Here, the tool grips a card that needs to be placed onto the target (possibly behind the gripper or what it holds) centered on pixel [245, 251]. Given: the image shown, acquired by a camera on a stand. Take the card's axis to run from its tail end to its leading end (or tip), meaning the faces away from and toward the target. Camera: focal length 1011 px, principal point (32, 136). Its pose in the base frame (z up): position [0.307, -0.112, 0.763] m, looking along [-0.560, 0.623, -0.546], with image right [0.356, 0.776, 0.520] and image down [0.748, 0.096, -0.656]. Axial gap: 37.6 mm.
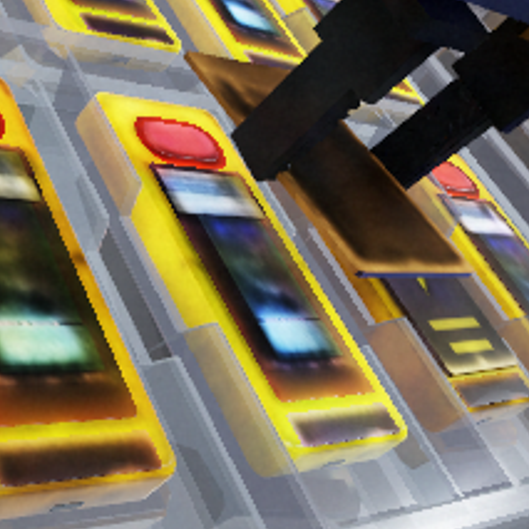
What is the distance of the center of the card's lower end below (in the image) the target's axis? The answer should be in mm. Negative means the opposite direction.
-4
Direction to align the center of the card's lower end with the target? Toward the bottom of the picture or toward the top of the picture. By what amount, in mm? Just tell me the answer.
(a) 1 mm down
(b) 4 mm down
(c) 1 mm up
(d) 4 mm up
b
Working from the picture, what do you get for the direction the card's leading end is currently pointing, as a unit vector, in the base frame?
[0.10, 0.03, -0.99]
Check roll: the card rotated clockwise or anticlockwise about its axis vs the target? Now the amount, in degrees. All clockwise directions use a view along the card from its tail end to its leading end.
1 degree clockwise
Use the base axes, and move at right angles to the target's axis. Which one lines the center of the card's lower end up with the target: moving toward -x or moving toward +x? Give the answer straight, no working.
+x
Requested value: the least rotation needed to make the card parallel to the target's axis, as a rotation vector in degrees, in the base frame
[-2, 6, 0]
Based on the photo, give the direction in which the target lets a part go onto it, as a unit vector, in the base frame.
[0.00, 0.00, -1.00]
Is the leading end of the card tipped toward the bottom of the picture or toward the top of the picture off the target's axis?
down
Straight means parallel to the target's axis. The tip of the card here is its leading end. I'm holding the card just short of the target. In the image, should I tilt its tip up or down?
Up
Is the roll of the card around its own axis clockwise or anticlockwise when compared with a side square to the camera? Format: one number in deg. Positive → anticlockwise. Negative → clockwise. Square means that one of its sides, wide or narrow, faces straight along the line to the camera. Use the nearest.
-30
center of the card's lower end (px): (321, 162)
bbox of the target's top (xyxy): [93, 87, 416, 455]
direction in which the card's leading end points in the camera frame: [-0.46, 0.73, 0.50]
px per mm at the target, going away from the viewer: 1.6
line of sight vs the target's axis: 60 degrees
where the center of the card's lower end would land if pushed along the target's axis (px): (239, 240)
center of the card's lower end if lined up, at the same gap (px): (328, 173)
